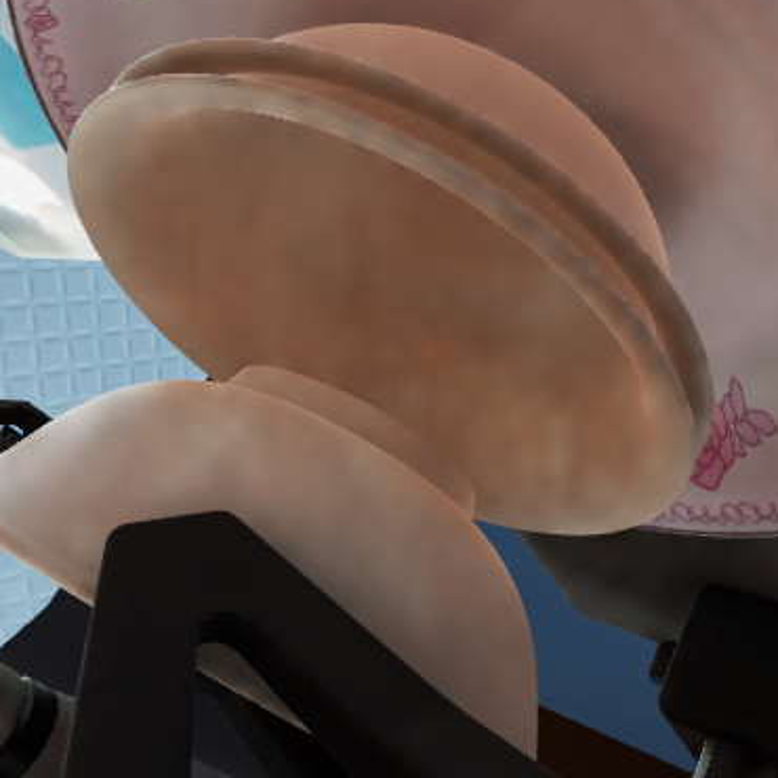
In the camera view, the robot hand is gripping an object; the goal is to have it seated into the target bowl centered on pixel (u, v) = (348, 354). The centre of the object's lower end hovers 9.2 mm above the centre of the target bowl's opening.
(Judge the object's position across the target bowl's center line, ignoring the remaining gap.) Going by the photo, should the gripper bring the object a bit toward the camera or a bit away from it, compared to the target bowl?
A bit toward the camera, 11.2 mm.
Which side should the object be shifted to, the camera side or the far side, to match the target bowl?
The camera side, 11.2 mm.
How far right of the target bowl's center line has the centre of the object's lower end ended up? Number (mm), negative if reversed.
8.6
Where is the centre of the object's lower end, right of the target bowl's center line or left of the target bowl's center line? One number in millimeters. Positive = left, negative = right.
-8.6
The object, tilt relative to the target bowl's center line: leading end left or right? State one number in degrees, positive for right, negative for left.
-1
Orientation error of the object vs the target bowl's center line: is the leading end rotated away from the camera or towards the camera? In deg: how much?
4 degrees towards
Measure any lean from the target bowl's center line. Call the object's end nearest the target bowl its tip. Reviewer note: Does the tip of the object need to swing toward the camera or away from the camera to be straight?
The tip needs to swing 4° away from the camera.
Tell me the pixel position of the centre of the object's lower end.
x=354, y=439
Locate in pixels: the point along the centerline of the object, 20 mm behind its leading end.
x=300, y=535
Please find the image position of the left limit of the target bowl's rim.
x=85, y=200
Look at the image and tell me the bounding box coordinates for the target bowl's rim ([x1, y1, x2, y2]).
[83, 107, 657, 518]
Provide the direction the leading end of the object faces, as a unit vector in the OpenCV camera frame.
[0.48, -0.84, 0.26]
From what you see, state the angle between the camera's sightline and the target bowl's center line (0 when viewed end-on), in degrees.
67
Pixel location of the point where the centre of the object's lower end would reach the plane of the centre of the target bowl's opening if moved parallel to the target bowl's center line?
x=377, y=399
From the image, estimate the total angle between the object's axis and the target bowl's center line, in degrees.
5
